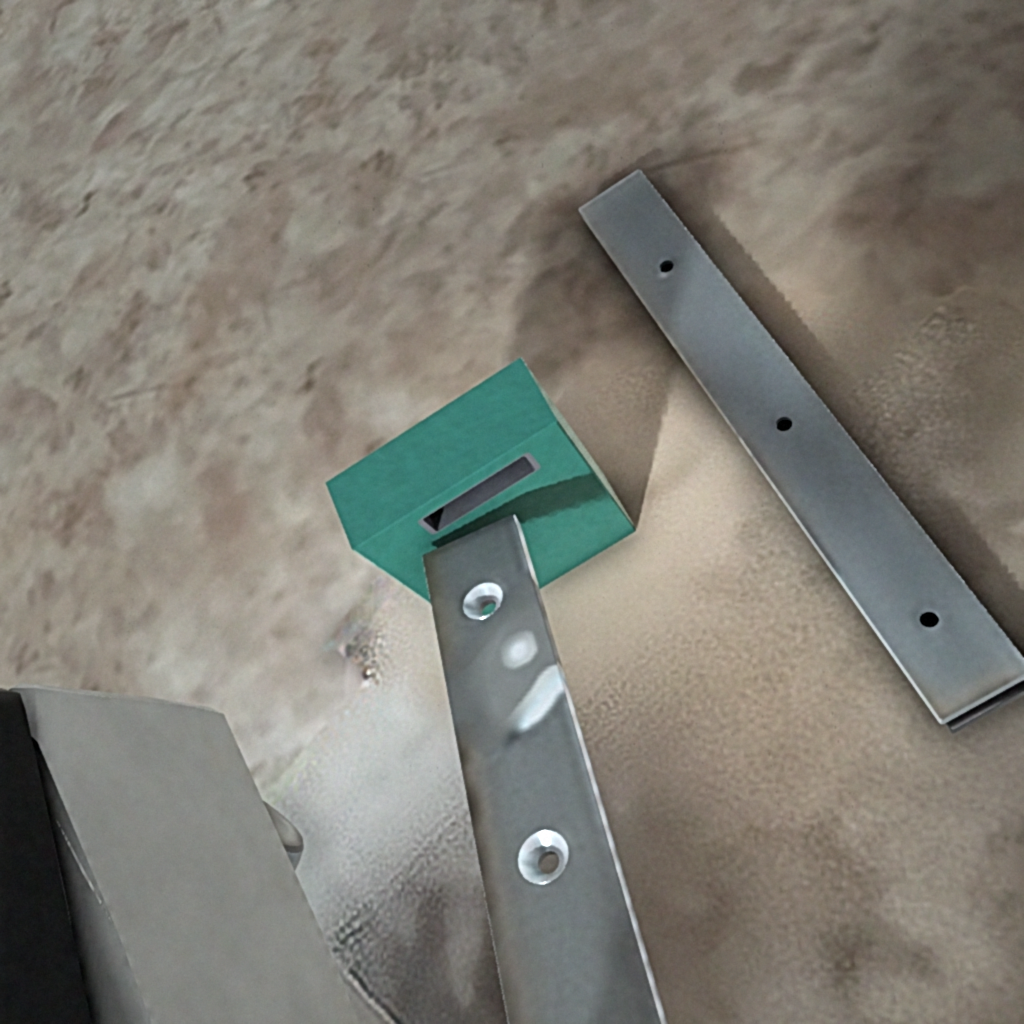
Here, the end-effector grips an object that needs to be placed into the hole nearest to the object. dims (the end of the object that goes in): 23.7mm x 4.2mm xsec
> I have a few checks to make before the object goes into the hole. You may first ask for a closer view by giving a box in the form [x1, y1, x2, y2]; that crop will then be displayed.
[280, 370, 790, 880]
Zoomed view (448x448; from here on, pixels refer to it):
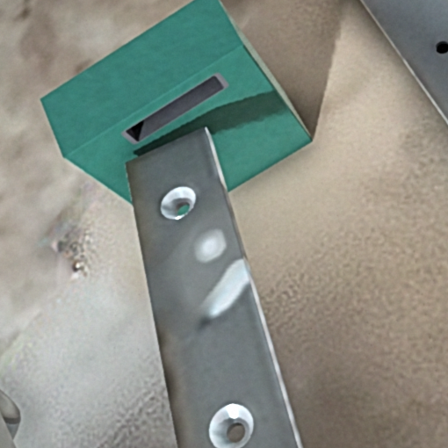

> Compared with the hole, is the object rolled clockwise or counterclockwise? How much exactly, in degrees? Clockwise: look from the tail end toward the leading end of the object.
clockwise, 4 degrees

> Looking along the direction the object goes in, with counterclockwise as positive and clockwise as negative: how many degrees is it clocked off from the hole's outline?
-4°

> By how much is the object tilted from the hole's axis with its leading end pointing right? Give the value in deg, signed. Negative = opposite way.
8

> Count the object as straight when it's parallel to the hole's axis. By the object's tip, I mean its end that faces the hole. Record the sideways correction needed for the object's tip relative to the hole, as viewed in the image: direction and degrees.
Left, 8°

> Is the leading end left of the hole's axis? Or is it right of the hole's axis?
left

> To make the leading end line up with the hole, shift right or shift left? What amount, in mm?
right, 6.3 mm

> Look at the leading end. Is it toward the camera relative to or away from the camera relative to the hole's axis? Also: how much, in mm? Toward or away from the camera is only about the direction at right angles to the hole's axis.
away, 8.5 mm

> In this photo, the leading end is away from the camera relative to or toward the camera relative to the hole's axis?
away

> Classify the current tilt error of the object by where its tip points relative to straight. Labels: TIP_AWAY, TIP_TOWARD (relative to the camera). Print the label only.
TIP_AWAY

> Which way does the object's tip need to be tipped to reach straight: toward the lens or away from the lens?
Toward the lens, by 15°.
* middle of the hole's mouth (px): (175, 109)
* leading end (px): (167, 148)
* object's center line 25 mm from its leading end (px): (184, 219)
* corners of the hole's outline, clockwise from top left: (124, 131), (214, 74), (225, 87), (137, 142)
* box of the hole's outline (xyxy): [124, 74, 225, 142]
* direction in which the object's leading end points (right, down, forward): [-0.19, -0.67, 0.72]
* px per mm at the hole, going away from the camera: 2.1
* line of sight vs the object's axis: 45 degrees
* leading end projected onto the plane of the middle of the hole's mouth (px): (161, 135)
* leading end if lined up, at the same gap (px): (182, 122)
